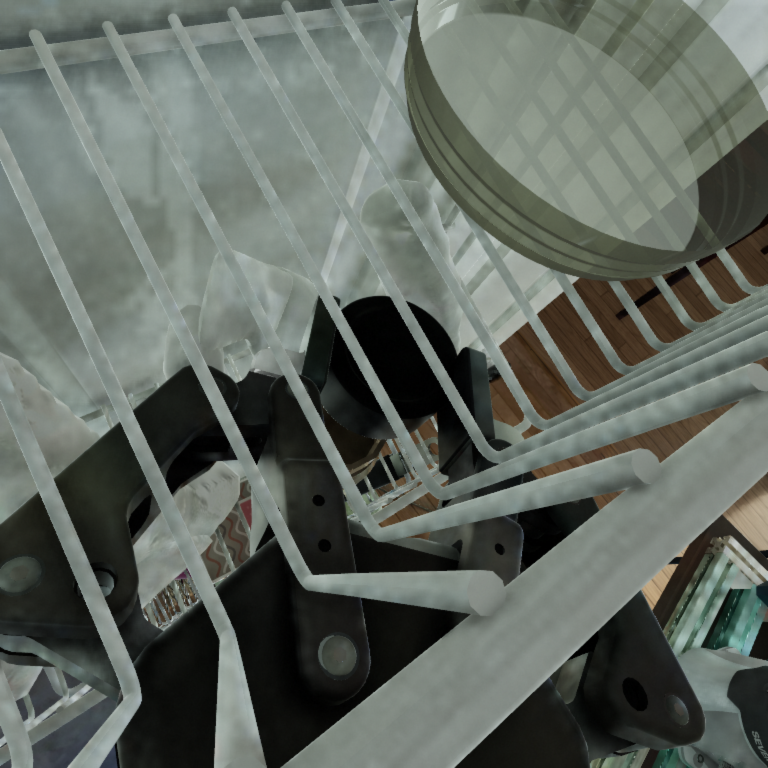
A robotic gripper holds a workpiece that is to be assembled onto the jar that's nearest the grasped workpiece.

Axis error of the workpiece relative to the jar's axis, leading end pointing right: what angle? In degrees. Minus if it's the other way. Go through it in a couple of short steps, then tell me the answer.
Leading end at (375, 379)
10 mm back along its center line: (386, 365)
If it were straight, that would be at (383, 368)
The difference has a component of 2.6 px right
At about 2.97 px/mm, that's 2.6 / 2.97 = 0.9 mm
Its top leans asin(0.9 / 10) = 5° that way, so its leading end points left
=> -5

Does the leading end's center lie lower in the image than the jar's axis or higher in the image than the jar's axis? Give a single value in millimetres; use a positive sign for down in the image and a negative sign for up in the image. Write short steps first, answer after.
Leading end at (375, 379), jar at (339, 417)
Gap along the axis ≈ 18.5 mm
Pushed straight on, it lands at (362, 396)
Its miss has a component of 22.3 px up in the image
Scale that way ≈ 2.57 px/mm
Offset = 22.3 / 2.57 = 8.7 mm
=> -8.7

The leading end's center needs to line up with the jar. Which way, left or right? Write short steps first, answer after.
Leading end at (375, 379), jar at (339, 417)
Gap along the axis ≈ 18.5 mm
Pushed straight on, it lands at (362, 396)
Its miss has a component of 22.7 px right
Scale that way ≈ 2.66 px/mm
Offset = 22.7 / 2.66 = 8.5 mm
=> left
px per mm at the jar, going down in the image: 2.6
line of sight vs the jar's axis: 21 degrees
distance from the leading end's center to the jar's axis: 12.2 mm
